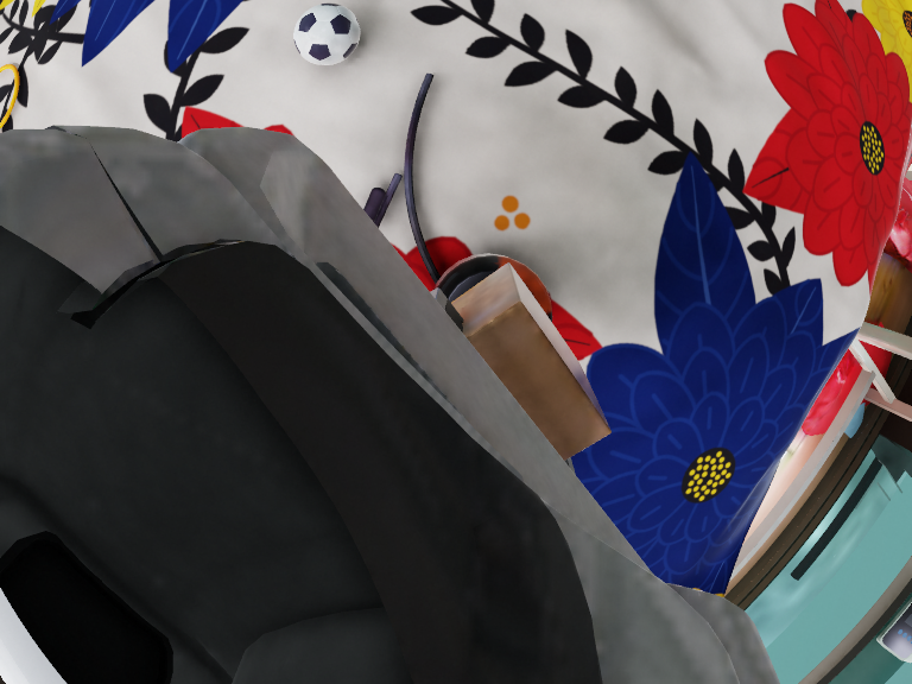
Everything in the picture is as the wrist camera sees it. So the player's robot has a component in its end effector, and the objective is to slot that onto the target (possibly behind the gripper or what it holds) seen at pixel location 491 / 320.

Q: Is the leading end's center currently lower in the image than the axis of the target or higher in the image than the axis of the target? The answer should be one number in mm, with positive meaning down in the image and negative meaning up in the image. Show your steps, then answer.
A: Leading end at (492, 351), target at (491, 320)
Gap along the axis ≈ 15.8 mm
Pushed straight on, it lands at (488, 342)
Its miss has a component of 22.4 px down in the image
Scale that way ≈ 2.03 px/mm
Offset = 22.4 / 2.03 = 11.0 mm
So: 11.0

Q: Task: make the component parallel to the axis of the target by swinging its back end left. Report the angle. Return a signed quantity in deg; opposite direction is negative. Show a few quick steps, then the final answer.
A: Leading end at (492, 351)
10 mm back along its center line: (493, 360)
If it were straight, that would be at (495, 357)
The difference has a component of 2.2 px left
At about 2.31 px/mm, that's 2.2 / 2.31 = 1.0 mm
Its back end leans asin(1.0 / 10) = 6° that way, so its leading end points right
So: -6

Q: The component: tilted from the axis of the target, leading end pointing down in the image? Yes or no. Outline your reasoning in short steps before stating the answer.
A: Leading end at (492, 351)
10 mm back along its center line: (493, 360)
If it were straight, that would be at (495, 357)
The difference has a component of 3.1 px down in the image
At about 2.24 px/mm, that's 3.1 / 2.24 = 1.4 mm
Its back end leans asin(1.4 / 10) = 8° that way, so its leading end points up in the image
So: No
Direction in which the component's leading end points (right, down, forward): [0.05, -0.38, 0.93]
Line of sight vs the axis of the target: 13°
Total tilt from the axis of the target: 10°
